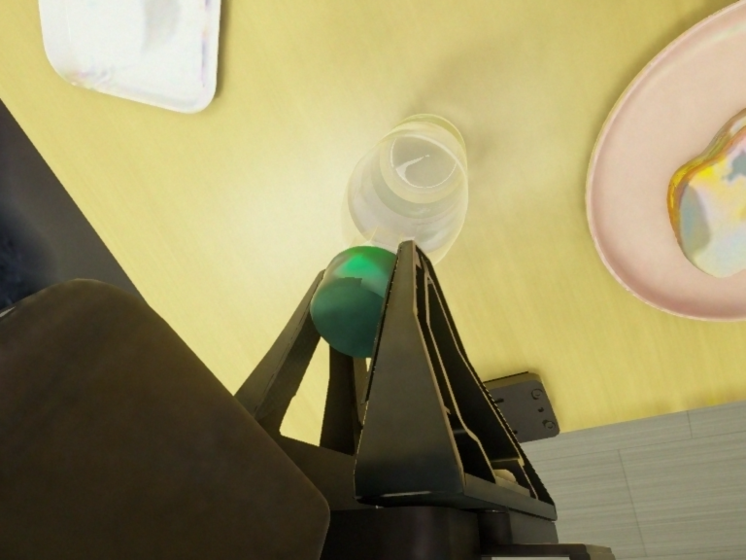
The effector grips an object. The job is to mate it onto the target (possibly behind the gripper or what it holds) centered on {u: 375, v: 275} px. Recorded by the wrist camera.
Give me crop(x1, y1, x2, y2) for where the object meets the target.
crop(310, 220, 450, 360)
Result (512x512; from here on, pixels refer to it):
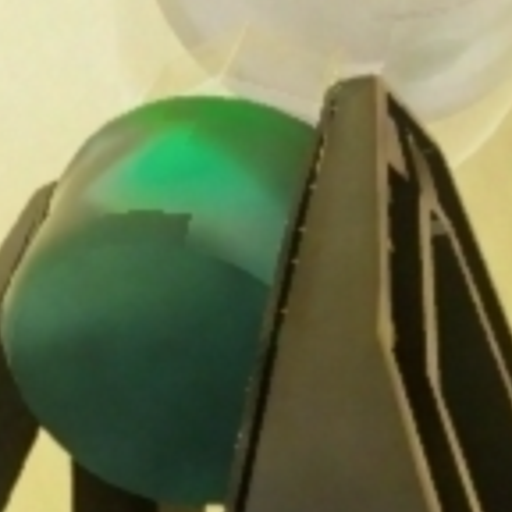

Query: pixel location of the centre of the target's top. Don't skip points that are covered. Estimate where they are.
(240, 203)

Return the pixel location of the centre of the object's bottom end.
(224, 250)

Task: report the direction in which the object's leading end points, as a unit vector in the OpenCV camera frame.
[0.22, -0.55, 0.80]

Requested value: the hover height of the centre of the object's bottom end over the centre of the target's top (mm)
5.2

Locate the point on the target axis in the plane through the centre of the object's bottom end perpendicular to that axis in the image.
(230, 228)

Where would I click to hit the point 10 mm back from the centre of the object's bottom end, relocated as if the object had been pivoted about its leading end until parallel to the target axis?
(203, 304)

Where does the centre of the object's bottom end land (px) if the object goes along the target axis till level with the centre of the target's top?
(235, 225)

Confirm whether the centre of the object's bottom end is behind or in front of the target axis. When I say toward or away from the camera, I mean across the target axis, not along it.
Behind

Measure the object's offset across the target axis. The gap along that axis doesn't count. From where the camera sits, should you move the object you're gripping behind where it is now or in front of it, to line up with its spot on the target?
In front

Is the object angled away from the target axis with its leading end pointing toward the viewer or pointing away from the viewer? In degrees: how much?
8° toward

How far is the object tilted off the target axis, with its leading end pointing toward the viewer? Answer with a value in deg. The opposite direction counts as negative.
8
